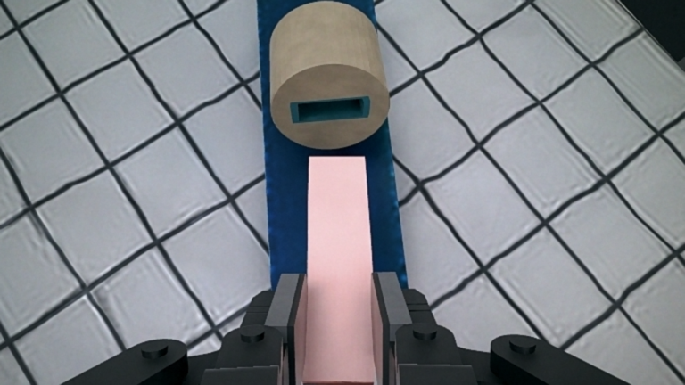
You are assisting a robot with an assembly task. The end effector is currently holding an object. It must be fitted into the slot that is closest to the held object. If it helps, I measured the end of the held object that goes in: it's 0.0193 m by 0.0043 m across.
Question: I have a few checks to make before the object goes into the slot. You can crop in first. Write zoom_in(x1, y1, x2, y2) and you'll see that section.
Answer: zoom_in(200, 15, 570, 385)
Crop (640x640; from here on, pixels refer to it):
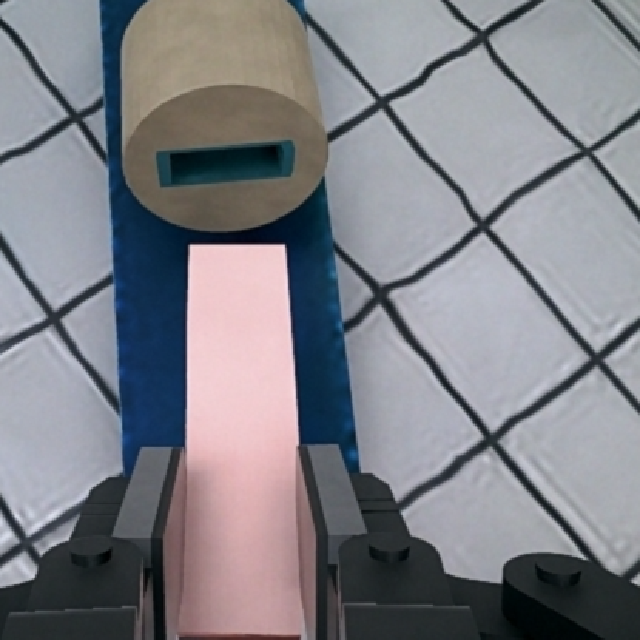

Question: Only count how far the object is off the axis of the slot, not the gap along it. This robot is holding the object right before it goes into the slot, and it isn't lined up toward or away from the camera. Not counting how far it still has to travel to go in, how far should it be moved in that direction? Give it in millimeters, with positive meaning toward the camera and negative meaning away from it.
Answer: +2.3 mm

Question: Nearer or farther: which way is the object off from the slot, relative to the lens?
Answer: Farther

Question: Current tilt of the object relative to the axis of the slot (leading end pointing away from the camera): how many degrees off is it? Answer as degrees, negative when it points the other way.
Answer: -6

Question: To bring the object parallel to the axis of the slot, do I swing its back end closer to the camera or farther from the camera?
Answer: closer

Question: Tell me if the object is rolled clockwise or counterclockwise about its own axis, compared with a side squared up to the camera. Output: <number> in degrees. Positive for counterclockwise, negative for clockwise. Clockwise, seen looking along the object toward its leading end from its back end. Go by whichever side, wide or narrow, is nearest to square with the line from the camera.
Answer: +1

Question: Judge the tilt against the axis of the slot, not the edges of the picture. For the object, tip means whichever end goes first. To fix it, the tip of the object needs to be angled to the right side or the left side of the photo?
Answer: It needs to be angled to the left side.

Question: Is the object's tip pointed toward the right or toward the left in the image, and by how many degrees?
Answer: Toward the right, 4°

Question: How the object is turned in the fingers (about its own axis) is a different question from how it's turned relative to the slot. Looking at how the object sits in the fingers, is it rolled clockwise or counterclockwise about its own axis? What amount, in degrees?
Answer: 1° counterclockwise

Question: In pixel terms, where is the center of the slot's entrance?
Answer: (226, 164)

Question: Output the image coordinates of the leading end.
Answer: (237, 248)

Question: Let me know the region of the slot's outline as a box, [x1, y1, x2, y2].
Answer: [167, 144, 283, 183]

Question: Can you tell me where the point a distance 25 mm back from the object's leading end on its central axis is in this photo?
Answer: (239, 362)

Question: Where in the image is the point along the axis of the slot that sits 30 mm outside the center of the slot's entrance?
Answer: (237, 276)

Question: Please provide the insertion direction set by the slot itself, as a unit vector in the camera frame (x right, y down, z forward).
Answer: [-0.09, -0.80, 0.60]

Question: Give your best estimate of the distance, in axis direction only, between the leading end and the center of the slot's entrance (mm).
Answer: 21.3

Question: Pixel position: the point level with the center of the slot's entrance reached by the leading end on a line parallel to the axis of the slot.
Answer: (229, 171)

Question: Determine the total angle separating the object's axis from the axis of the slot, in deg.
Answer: 8
